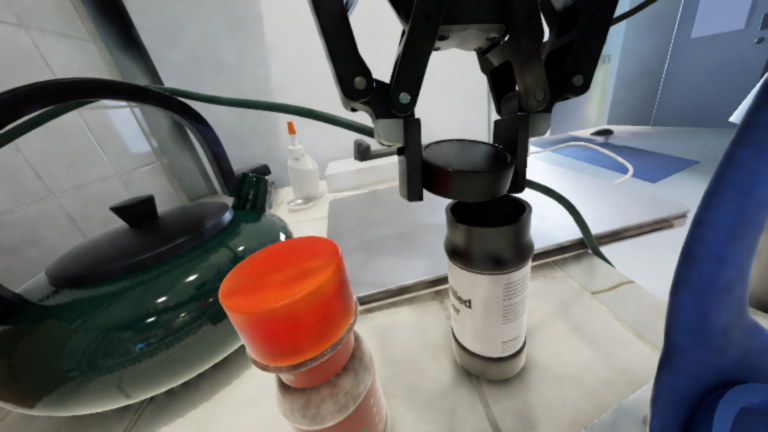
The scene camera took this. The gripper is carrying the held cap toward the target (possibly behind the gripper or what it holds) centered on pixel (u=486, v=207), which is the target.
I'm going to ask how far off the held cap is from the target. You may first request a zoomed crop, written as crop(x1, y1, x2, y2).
crop(390, 100, 590, 300)
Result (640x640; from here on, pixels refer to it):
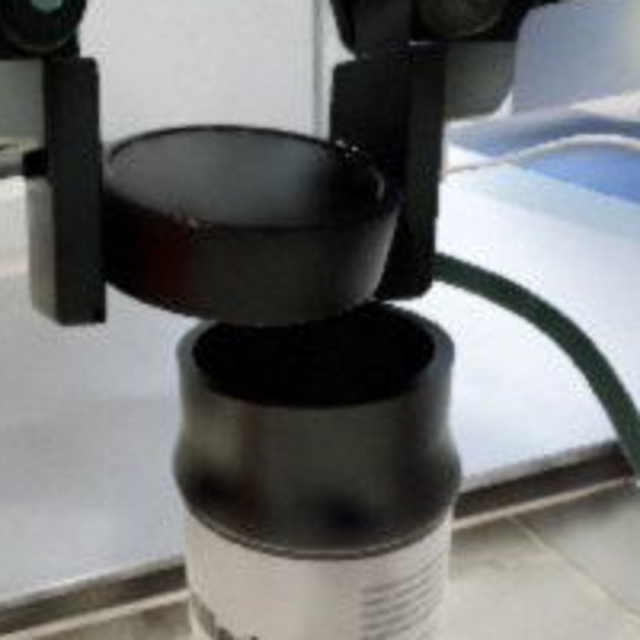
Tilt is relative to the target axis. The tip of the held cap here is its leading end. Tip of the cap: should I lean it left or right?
Right.
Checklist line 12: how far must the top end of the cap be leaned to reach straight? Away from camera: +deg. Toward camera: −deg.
6°
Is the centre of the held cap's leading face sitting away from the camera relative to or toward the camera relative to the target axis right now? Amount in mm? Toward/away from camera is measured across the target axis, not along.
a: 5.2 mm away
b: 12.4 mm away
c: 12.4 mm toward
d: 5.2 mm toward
a
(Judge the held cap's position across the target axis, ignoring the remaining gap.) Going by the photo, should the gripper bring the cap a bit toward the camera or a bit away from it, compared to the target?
A bit toward the camera, 5.2 mm.
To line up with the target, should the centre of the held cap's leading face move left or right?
right
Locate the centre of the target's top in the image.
(307, 344)
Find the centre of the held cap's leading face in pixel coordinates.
(226, 253)
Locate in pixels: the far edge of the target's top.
(302, 295)
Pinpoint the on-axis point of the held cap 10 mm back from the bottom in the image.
(236, 193)
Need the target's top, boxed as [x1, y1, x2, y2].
[175, 295, 455, 408]
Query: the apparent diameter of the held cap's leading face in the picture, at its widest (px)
296 px
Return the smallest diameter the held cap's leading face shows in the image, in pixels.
125 px
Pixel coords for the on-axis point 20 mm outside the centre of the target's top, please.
(308, 220)
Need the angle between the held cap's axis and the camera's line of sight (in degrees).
65°
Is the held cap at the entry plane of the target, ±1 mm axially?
no
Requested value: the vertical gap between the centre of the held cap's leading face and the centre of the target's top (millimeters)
13.9 mm
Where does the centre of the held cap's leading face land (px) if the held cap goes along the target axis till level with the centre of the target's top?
(230, 333)
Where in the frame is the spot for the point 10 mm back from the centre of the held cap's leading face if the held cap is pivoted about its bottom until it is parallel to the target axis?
(224, 191)
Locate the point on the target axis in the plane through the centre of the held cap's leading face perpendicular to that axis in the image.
(308, 260)
